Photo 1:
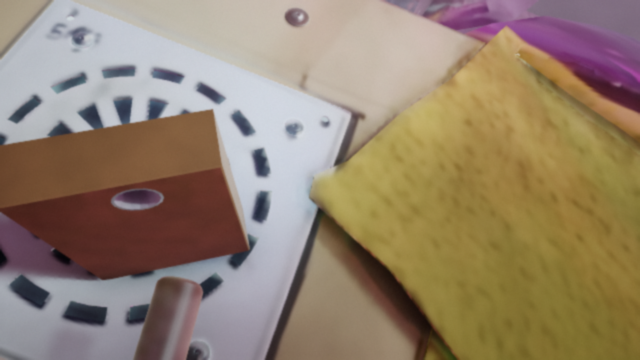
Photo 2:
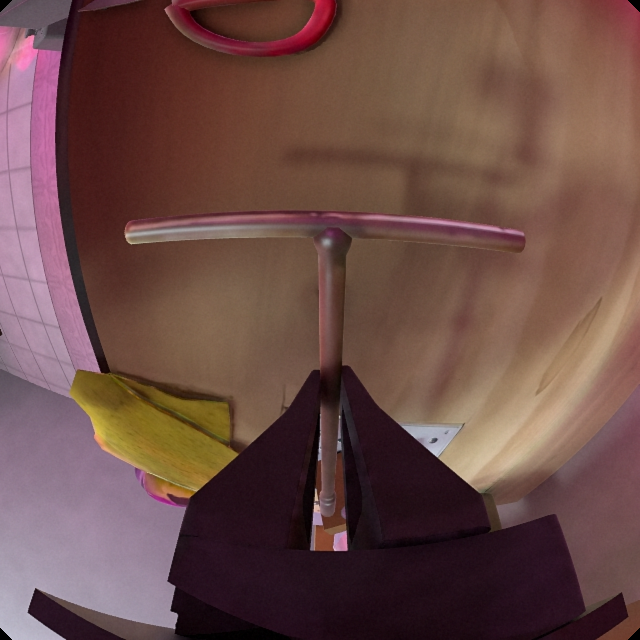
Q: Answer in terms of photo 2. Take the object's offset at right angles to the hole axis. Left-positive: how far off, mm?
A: 8.8 mm

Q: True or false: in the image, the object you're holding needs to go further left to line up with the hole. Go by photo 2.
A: False

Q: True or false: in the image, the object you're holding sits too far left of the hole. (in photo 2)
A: True

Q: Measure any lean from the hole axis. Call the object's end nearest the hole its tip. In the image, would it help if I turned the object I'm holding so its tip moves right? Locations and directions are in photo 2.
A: Yes

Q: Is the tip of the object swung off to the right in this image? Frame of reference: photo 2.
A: No.

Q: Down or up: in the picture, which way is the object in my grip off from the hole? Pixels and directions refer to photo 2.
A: down

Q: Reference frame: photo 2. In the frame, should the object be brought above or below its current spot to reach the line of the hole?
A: Above

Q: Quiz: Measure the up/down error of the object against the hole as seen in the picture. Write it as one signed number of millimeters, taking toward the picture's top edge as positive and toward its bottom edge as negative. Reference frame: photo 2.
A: -6.2 mm
